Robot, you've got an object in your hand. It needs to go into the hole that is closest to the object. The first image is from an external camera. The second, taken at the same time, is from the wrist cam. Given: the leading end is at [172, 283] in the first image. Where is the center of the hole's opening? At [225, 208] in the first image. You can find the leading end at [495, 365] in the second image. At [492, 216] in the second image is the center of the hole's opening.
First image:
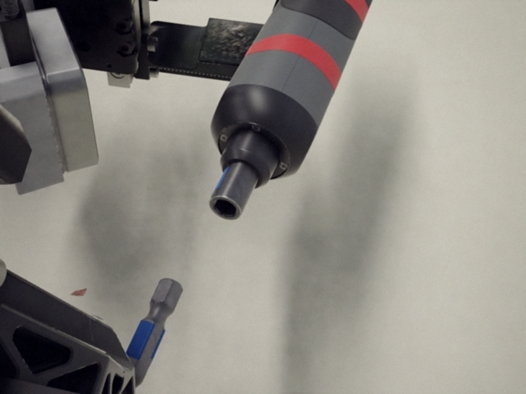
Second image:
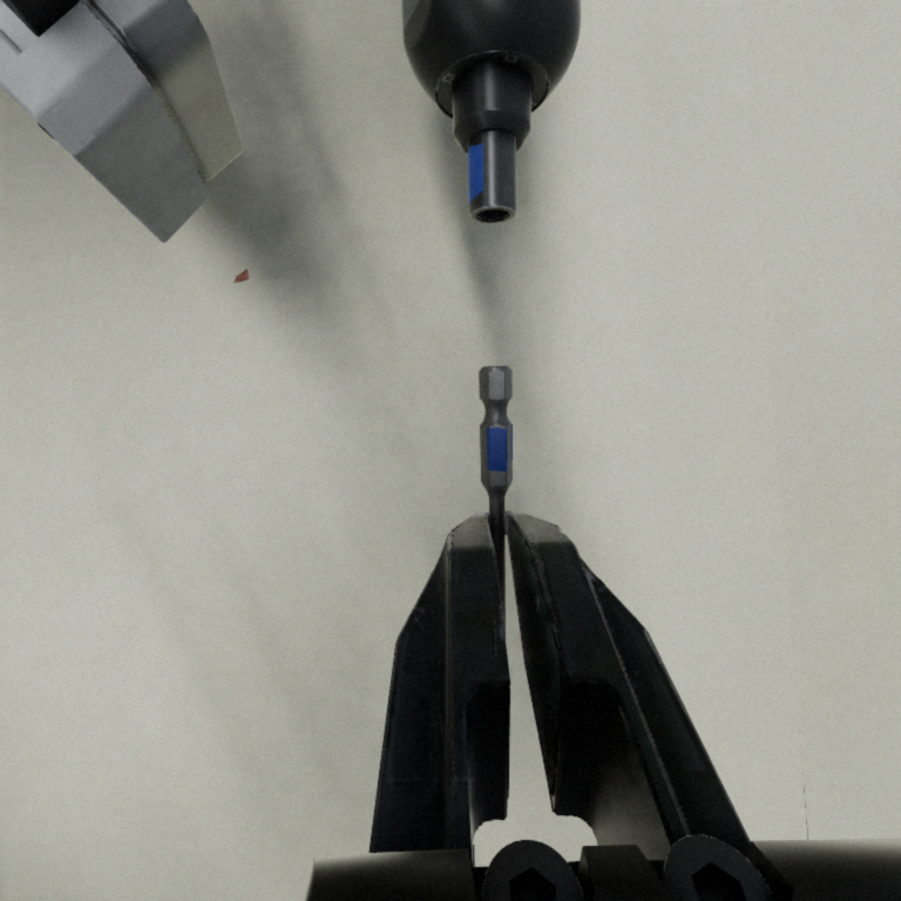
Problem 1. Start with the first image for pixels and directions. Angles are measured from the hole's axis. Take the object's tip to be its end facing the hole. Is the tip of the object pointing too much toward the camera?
Yes
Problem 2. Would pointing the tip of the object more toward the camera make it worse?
Yes
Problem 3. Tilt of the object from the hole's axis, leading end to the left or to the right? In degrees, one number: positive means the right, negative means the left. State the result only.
-3
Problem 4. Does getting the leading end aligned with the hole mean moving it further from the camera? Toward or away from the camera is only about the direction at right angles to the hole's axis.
yes
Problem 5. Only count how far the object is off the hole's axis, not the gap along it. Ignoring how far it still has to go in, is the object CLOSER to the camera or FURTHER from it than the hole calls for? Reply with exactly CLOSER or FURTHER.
CLOSER
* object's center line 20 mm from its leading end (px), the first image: [140, 354]
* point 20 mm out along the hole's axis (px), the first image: [198, 261]
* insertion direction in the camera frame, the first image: [0.32, -0.71, 0.63]
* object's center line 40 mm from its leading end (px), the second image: [497, 542]
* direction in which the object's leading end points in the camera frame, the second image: [-0.03, -0.98, -0.20]
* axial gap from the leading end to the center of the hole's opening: 32.5 mm
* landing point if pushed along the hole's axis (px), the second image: [494, 204]
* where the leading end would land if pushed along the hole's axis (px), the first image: [219, 193]
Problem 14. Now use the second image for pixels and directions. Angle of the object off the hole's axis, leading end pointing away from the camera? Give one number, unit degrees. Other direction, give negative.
-4
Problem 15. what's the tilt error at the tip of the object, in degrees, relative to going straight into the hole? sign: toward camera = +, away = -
+4°
